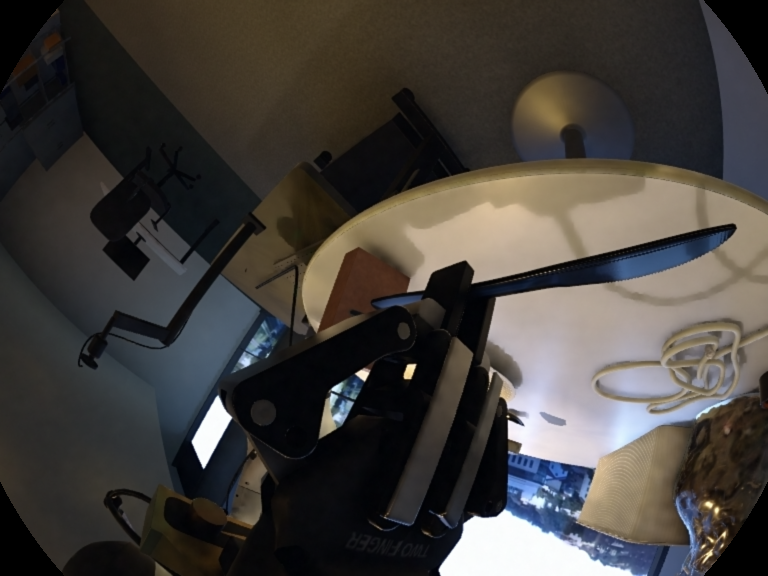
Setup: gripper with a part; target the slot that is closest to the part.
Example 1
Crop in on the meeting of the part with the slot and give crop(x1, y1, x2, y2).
crop(300, 260, 410, 370)
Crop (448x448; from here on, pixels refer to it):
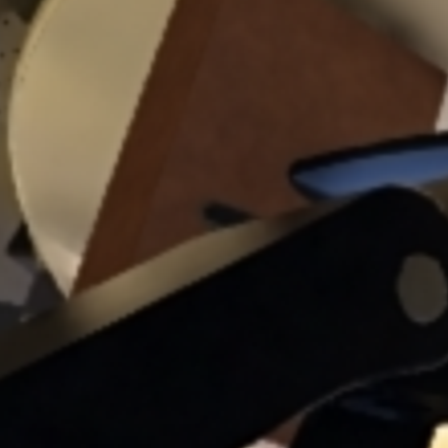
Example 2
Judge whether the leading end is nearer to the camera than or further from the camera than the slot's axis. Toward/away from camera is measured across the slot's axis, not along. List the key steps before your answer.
Leading end at (312, 195), slot at (257, 237)
Gap along the axis ≈ 22.5 mm
Pushed straight in, it lands at (239, 208)
Its miss has a component of 13.7 px nearer to the camera
Scale that way ≈ 4.9 px/mm
Offset = 13.7 / 4.9 = 2.8 mm
Answer: Nearer
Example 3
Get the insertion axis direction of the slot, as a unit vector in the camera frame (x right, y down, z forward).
[-0.58, 0.15, 0.80]
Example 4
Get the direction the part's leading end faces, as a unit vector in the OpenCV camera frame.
[-0.59, 0.15, 0.79]
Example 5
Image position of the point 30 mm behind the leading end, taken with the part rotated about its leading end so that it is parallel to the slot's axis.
(435, 174)
